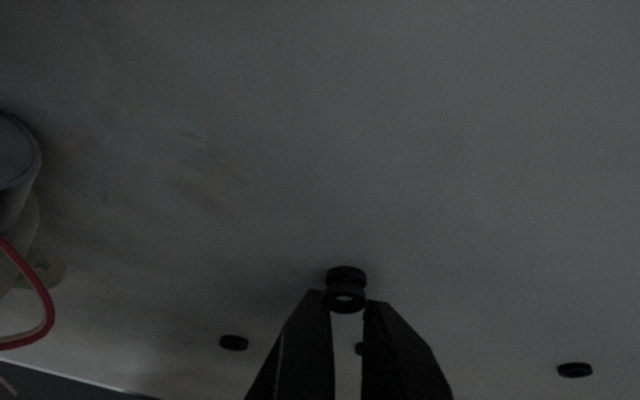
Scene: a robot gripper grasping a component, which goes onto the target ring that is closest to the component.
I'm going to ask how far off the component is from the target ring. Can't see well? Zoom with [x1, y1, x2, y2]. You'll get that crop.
[300, 240, 400, 340]
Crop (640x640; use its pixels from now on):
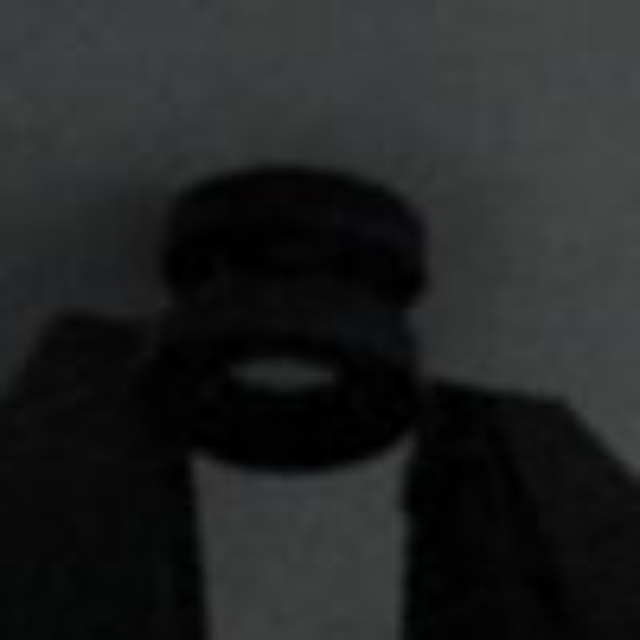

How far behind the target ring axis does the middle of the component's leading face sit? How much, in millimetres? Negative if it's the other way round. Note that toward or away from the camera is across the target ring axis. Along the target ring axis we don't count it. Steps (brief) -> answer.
Leading end at (284, 348), target ring at (292, 281)
Gap along the axis ≈ 3.3 mm
Pushed straight on, it lands at (287, 260)
Its miss has a component of 20.9 px toward the viewer
Scale that way ≈ 13.33 px/mm
Offset = 20.9 / 13.33 = 1.6 mm
Final answer: -1.6

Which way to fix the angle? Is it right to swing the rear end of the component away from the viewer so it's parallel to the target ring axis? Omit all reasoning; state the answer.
yes

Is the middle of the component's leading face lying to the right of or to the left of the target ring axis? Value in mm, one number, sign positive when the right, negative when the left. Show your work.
Leading end at (284, 348), target ring at (292, 281)
Gap along the axis ≈ 3.3 mm
Pushed straight on, it lands at (287, 260)
Its miss has a component of 5.1 px to the left
Scale that way ≈ 28.82 px/mm
Offset = 5.1 / 28.82 = 0.2 mm
Final answer: -0.2

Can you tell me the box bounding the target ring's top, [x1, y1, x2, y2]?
[158, 215, 428, 341]

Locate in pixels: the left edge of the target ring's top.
(156, 273)

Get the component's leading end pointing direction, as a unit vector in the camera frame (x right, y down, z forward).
[0.06, -0.71, 0.71]
